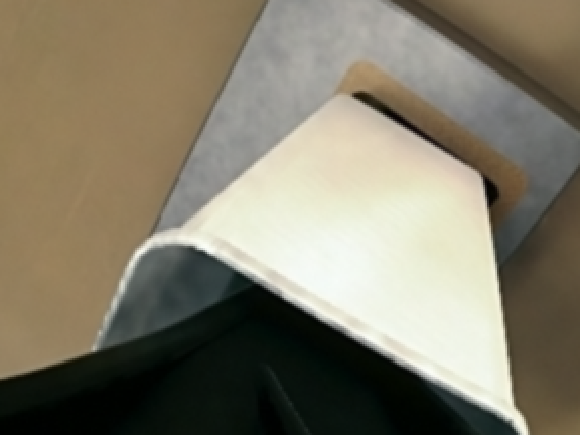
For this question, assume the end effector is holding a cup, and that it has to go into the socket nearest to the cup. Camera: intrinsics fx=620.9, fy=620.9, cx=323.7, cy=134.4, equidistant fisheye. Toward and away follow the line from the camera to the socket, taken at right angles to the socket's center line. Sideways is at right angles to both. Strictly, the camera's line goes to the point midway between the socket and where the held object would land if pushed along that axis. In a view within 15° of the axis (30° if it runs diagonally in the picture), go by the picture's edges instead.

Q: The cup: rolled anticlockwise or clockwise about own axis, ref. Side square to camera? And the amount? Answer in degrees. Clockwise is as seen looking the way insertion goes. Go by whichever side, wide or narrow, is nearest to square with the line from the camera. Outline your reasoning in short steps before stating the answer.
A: Across its leading end, its midline runs from (269, 210) to (405, 291)
Square to the camera, that would run from (264, 219) to (410, 283)
So it's rolled about 8° clockwise
Answer: 8° clockwise

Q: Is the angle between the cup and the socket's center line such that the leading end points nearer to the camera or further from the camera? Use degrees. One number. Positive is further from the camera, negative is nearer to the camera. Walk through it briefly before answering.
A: Leading end at (337, 251)
30 mm back along its center line: (311, 310)
If it were straight, that would be at (288, 296)
The difference has a component of 5.5 px nearer to the camera
At about 3.39 px/mm, that's 5.5 / 3.39 = 1.6 mm
Its back end leans asin(1.6 / 30) = 3° that way, so its leading end points further from the camera
Answer: 3

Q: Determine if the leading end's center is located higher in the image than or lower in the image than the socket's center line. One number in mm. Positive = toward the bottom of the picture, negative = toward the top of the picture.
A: -3.0

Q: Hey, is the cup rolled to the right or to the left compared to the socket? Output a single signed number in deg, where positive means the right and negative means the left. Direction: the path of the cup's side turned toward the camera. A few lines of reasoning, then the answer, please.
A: Across its leading end, its midline runs from (269, 210) to (405, 291)
Matched to the socket, that would run from (269, 209) to (404, 292)
So it's rolled about 1° to the left
Answer: -1

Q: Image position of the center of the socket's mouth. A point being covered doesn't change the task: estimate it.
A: (349, 255)

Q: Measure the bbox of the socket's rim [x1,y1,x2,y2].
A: [226, 84, 506, 393]

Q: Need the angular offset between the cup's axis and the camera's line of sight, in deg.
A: 30

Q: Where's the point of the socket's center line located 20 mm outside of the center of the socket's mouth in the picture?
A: (321, 282)

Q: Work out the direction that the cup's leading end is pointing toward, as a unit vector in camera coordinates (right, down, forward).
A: [0.22, -0.29, 0.93]

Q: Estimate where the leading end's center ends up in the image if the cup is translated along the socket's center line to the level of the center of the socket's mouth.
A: (347, 242)

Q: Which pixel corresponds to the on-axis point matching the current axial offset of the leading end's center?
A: (339, 265)
